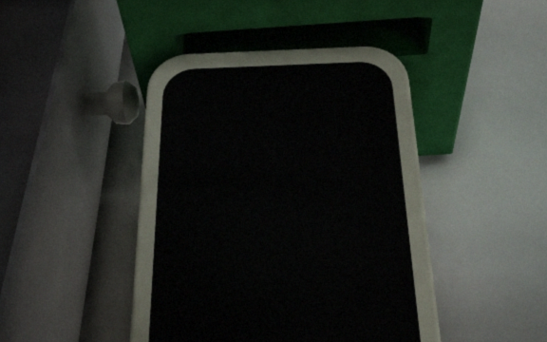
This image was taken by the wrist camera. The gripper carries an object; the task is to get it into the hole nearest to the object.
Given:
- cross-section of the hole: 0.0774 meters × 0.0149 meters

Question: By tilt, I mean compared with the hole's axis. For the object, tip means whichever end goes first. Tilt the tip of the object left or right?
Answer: Left
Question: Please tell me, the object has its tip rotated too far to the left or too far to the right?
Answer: Too far to the right.
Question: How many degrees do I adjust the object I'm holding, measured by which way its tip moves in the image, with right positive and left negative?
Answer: -2°
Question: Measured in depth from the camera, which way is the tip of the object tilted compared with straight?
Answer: Toward the camera
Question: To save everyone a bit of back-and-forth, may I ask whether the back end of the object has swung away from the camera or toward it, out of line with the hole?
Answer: Away
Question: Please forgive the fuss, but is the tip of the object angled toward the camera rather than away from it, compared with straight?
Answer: Yes
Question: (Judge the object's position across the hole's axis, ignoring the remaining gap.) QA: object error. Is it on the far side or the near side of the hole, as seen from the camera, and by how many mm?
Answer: Far side, 1.2 mm
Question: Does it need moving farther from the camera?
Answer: No.
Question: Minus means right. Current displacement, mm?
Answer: 8.5 mm
